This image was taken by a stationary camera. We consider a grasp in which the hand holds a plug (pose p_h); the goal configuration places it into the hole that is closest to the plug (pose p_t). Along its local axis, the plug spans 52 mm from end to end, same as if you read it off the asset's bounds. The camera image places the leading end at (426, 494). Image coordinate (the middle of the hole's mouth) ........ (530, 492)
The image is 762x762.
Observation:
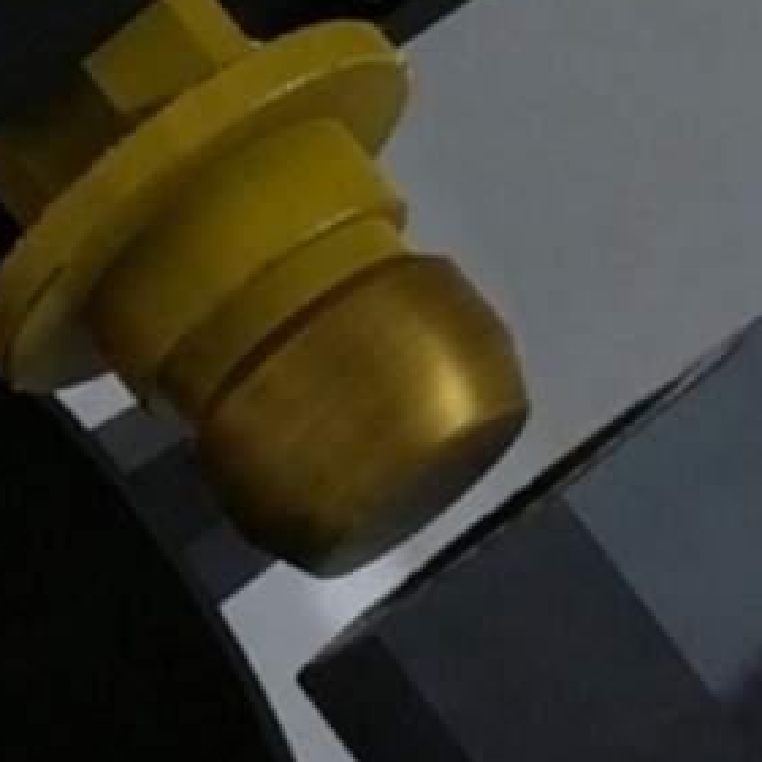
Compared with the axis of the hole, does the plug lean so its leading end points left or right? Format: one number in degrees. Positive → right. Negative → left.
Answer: +2

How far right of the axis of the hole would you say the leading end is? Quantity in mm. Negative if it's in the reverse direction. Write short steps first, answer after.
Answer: Leading end at (426, 494), hole at (530, 492)
Gap along the axis ≈ 3.1 mm
Pushed straight in, it lands at (461, 540)
Its miss has a component of 84.4 px left
Scale that way ≈ 18.92 px/mm
Offset = 84.4 / 18.92 = 4.5 mm
Answer: -4.5

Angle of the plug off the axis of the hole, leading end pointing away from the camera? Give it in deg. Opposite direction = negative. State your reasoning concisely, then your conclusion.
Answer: If it were straight, the plug would be seen about 88° from end-on
It's seen about 102° from end-on
Its tail end leans 102 - 88 = 14° away from the camera, so its leading end points towards the camera
Answer: -14

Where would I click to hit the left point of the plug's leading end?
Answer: (310, 588)

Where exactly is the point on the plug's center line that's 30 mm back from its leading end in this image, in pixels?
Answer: (93, 81)

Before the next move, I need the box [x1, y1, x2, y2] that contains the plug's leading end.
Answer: [308, 397, 542, 590]

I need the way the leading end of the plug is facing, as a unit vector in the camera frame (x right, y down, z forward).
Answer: [0.62, 0.74, -0.26]

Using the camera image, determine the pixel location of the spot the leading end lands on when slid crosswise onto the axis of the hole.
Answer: (495, 445)
